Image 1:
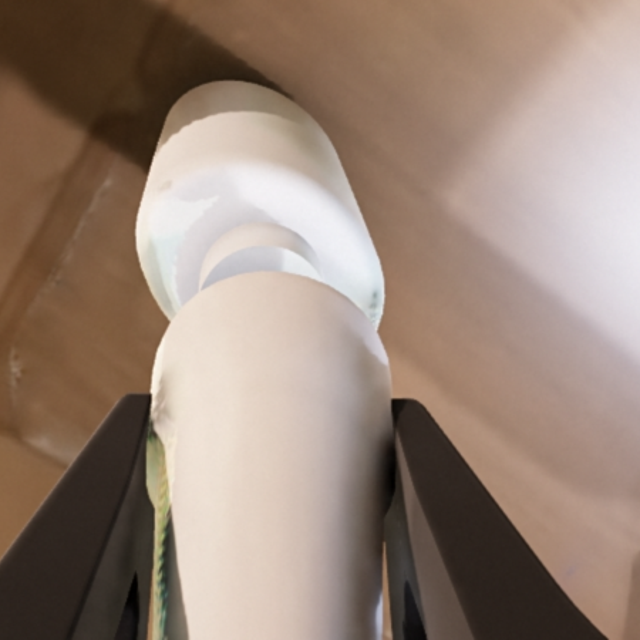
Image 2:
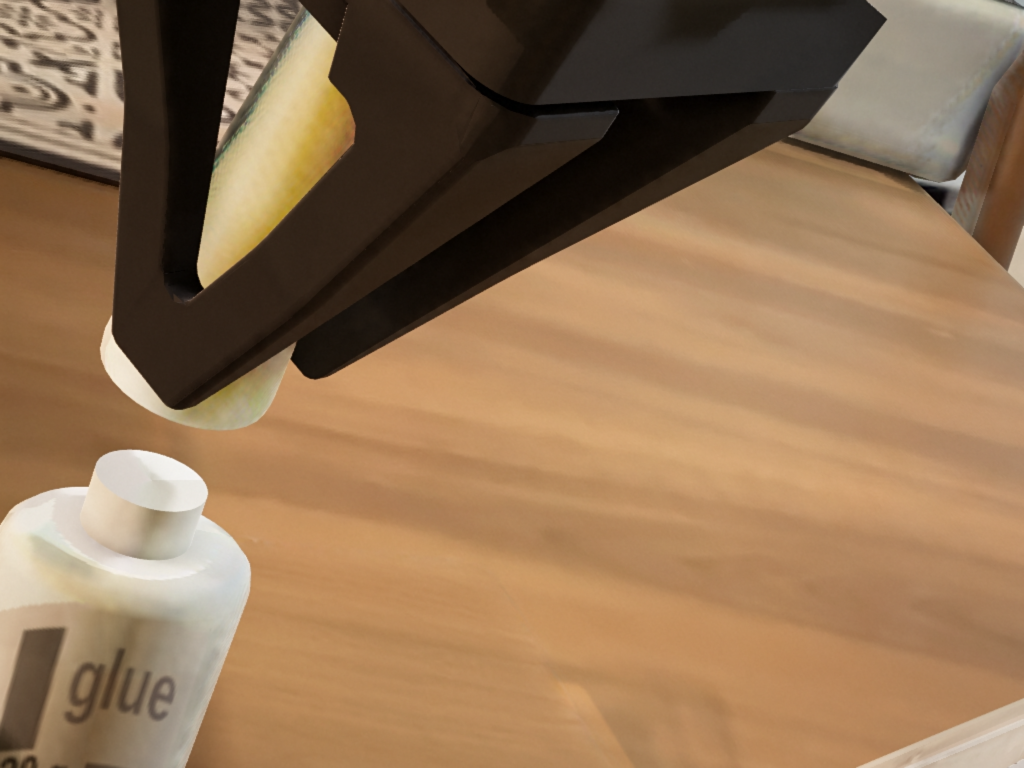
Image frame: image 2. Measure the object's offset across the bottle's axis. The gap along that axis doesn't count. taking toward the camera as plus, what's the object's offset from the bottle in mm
-1 mm
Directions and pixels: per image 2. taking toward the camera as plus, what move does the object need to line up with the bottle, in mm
+1 mm
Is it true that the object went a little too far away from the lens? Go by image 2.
Yes
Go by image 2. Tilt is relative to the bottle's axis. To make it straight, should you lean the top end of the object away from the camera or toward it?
away
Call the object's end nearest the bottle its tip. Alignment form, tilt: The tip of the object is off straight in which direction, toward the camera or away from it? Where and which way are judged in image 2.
The tip is off straight by 8.8° away from the camera.
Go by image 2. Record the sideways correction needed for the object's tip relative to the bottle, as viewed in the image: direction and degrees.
Right, 5.4°
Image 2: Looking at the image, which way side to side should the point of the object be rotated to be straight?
Right
